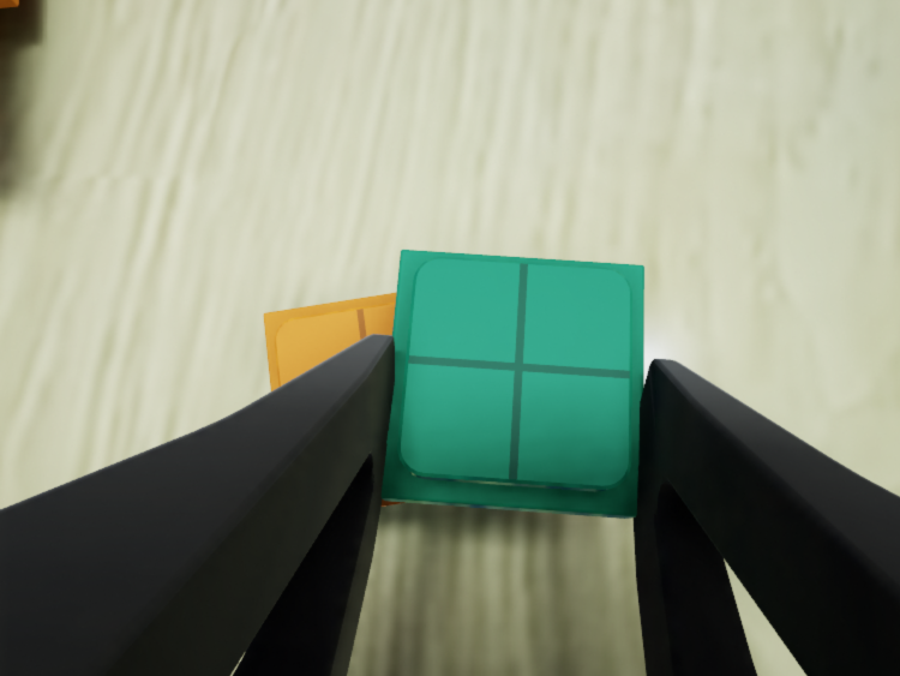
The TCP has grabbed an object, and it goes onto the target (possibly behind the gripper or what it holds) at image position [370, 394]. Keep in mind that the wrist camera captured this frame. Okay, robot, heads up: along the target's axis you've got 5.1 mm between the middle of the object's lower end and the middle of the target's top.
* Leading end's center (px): (511, 390)
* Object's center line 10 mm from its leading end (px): (516, 374)
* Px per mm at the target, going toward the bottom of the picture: 6.9
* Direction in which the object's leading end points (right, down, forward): [0.00, 0.26, 0.96]
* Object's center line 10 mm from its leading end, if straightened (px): (513, 380)

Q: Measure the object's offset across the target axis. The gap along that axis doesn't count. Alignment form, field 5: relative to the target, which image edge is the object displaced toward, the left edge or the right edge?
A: Right edge

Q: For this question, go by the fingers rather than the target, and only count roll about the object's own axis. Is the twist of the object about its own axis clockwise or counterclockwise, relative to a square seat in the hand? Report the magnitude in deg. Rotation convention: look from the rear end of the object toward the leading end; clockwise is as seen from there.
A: 1° counterclockwise

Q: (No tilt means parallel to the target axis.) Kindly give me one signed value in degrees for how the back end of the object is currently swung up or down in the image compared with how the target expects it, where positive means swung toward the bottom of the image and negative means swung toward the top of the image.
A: -4°

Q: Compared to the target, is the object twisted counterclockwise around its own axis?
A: No

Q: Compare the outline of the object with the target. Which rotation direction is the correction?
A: Counterclockwise
